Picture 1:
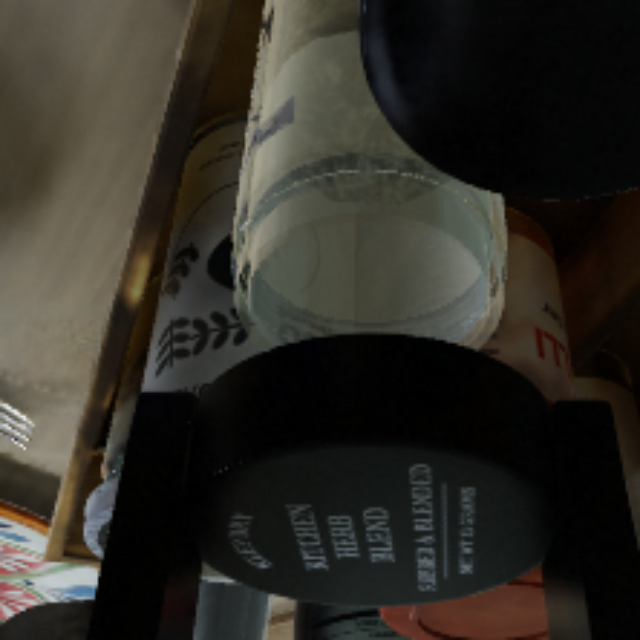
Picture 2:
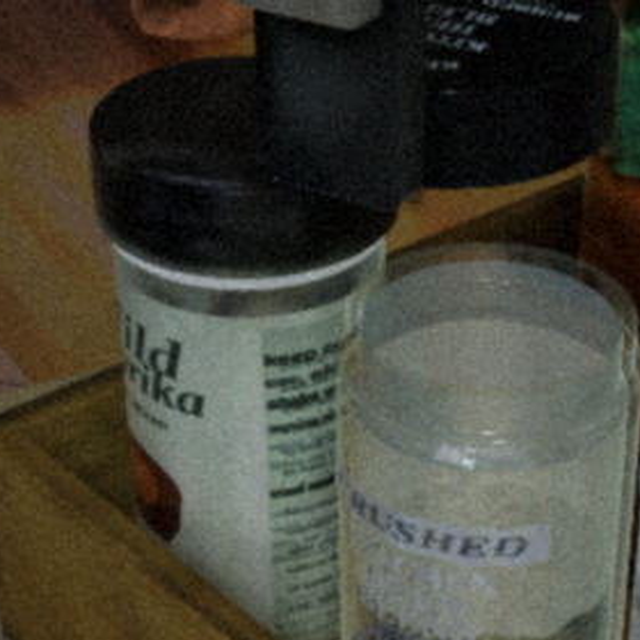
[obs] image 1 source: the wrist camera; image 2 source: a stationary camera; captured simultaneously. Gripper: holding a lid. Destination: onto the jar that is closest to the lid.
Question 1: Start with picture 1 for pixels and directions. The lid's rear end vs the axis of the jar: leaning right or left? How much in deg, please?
0°
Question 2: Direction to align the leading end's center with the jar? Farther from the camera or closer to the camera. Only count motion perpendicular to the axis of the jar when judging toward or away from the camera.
farther
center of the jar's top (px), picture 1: (369, 308)
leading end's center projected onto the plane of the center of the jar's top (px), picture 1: (373, 272)
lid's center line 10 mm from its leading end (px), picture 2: (444, 42)
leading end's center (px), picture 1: (372, 441)
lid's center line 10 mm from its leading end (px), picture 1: (372, 508)
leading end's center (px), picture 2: (443, 109)
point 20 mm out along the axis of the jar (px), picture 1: (368, 410)
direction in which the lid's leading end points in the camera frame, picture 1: [0.00, -0.79, 0.61]
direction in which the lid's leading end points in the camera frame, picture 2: [-0.04, 0.79, 0.61]
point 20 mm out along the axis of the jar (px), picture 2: (495, 193)
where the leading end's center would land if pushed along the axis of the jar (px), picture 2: (441, 297)
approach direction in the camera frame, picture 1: [0.00, -0.79, 0.61]
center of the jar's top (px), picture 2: (491, 314)
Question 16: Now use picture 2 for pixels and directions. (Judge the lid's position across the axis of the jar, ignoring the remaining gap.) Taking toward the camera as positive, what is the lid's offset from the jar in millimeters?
-4.5 mm
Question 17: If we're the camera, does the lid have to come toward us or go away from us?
toward us
